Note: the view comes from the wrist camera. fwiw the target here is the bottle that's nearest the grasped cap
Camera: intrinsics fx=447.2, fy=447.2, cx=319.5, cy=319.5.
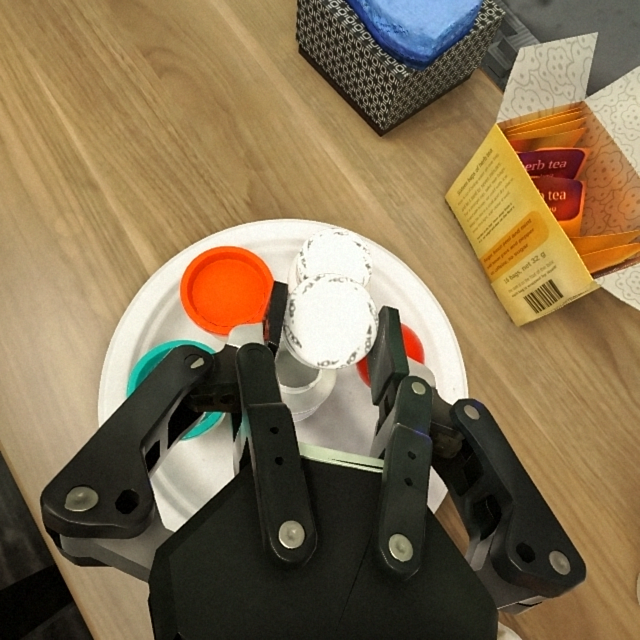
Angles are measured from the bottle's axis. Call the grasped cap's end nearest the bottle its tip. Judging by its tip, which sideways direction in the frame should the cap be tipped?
Right

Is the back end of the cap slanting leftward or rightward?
It slants rightward.

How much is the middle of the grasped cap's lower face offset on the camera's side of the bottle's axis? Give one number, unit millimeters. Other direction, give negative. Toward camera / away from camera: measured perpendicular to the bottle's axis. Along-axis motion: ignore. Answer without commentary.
-13.3

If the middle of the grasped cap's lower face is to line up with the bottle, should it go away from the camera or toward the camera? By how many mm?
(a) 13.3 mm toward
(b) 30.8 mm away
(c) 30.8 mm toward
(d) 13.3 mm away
a

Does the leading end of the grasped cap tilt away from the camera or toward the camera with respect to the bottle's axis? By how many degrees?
8° away

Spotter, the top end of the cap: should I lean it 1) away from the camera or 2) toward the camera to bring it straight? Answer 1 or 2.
1
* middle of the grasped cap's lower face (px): (323, 325)
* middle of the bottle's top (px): (295, 358)
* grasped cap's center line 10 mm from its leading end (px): (328, 322)
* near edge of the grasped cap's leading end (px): (308, 366)
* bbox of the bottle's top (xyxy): [262, 326, 327, 390]

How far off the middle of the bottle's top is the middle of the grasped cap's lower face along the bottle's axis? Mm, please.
Can't tell exactly when looking along the axis: about 9 to 30 mm. A look from the side would settle it.
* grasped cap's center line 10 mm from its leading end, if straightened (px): (326, 318)
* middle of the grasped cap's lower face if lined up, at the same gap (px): (298, 348)
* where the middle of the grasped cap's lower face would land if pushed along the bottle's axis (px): (318, 337)
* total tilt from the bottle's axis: 11°
